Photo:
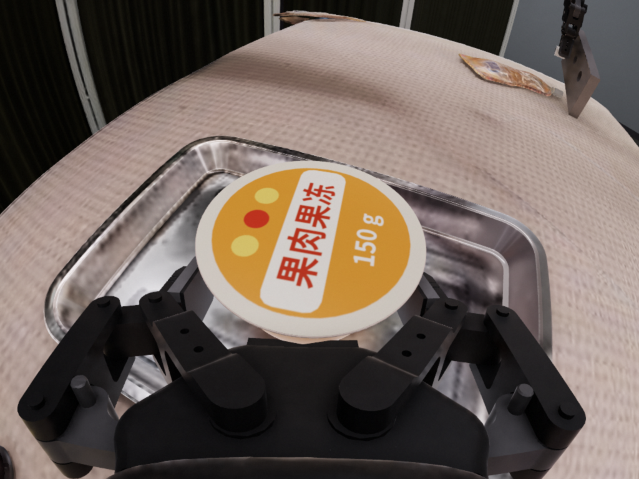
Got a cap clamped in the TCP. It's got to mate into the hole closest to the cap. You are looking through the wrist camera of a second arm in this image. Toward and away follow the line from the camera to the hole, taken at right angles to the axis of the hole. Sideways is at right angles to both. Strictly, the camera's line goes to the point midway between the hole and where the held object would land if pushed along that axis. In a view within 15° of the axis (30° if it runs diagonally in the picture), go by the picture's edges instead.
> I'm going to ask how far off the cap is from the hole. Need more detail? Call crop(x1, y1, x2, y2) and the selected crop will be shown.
crop(500, 0, 600, 100)
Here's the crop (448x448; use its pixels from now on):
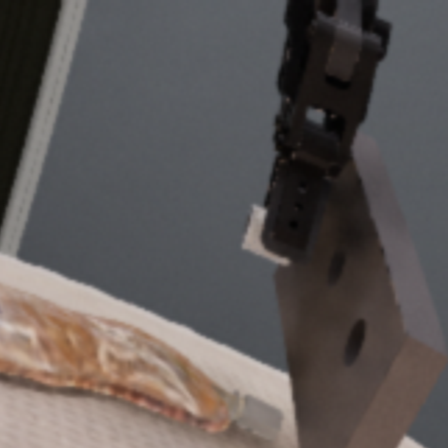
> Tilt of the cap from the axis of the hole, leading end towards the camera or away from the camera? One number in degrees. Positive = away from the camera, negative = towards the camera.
-8.0
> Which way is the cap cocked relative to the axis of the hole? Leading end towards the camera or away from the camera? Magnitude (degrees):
Towards, 8.0 degrees
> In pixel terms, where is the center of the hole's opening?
[336, 265]
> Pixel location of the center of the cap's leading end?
[293, 245]
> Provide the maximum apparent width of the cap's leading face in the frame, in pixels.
44 px
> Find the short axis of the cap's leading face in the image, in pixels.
5 px
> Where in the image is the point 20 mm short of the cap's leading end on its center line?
[248, 226]
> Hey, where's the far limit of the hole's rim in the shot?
[330, 262]
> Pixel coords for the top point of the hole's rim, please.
[344, 243]
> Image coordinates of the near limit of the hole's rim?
[342, 269]
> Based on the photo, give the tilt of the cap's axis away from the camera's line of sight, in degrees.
83.7 degrees
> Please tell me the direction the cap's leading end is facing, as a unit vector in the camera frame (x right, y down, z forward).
[0.83, 0.41, -0.38]
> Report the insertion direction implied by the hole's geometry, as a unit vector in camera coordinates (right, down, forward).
[0.89, 0.37, -0.26]
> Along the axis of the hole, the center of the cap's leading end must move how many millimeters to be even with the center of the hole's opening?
20 mm
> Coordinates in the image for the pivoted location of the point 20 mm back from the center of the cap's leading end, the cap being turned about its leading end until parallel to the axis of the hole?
[250, 224]
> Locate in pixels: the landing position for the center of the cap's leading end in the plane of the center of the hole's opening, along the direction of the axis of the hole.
[336, 266]
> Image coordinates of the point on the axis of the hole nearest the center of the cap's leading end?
[294, 244]
